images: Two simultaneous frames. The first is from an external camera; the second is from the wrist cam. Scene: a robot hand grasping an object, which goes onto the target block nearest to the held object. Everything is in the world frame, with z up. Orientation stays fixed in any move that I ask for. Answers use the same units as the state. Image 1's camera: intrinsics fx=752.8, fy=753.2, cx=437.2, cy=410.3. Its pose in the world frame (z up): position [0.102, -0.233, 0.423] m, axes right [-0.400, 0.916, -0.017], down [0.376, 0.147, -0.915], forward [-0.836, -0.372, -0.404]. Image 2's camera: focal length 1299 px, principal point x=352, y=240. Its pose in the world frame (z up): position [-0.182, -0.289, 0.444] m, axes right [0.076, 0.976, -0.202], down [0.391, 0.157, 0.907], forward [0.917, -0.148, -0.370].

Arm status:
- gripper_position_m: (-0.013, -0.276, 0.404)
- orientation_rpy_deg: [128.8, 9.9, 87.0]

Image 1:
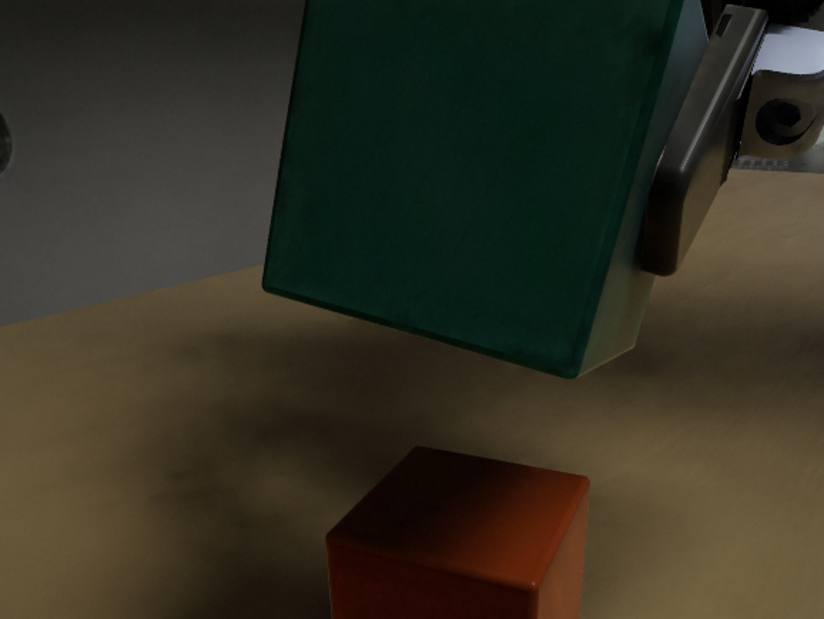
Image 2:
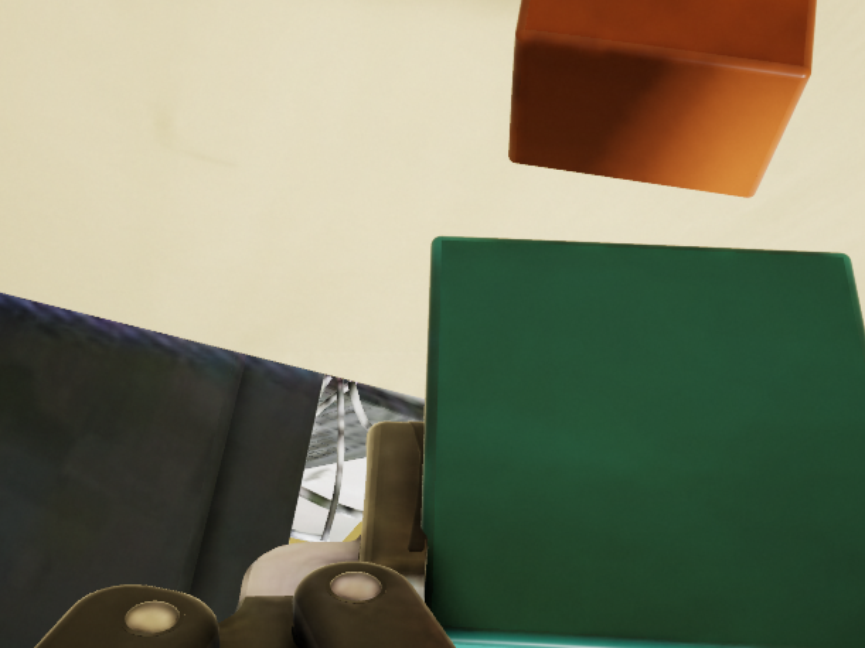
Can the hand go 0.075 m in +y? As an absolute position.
(-0.013, -0.201, 0.404)
